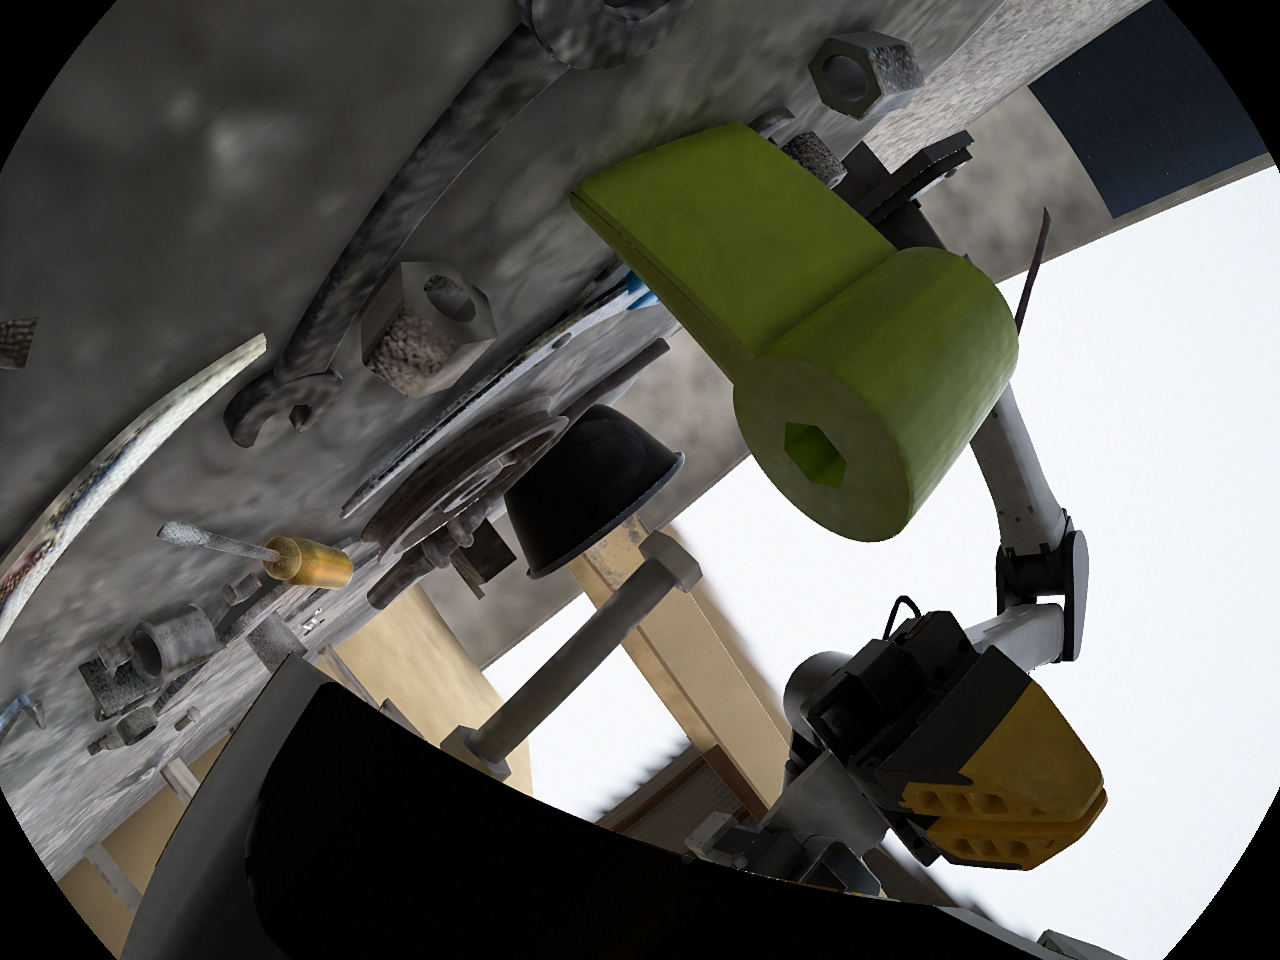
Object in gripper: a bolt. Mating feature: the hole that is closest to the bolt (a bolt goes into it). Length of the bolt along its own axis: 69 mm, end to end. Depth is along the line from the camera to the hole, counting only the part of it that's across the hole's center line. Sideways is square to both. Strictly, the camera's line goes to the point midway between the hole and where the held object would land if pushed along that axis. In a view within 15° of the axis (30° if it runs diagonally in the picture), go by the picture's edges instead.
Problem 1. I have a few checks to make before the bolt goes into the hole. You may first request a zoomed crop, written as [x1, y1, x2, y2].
[430, 340, 950, 860]
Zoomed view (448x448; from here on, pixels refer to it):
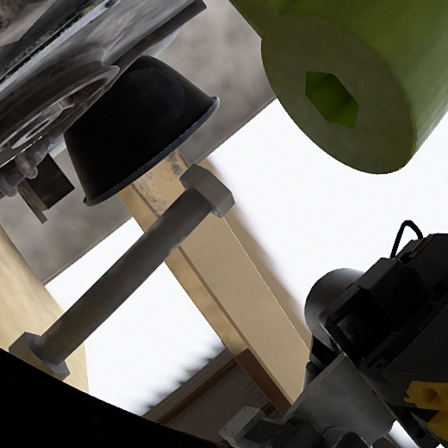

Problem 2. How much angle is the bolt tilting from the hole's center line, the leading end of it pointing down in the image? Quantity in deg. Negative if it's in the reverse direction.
-7

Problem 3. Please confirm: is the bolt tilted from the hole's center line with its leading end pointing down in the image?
no

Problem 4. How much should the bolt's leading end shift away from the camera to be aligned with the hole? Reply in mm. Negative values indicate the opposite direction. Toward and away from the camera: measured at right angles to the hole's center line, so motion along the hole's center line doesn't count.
-2.3

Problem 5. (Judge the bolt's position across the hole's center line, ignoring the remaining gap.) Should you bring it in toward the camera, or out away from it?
In toward the camera

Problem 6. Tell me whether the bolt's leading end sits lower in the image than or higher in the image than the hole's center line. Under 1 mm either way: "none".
higher

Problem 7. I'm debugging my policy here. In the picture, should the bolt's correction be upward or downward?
Downward
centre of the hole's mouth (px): (330, 99)
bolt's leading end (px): (214, 183)
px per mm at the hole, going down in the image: 4.9
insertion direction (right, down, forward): [0.76, -0.60, 0.25]
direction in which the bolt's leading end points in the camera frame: [0.68, -0.68, 0.27]
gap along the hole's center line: 29.1 mm
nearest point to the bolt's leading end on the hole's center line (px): (226, 194)
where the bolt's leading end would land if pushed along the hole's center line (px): (316, 92)
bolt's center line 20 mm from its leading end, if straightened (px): (130, 252)
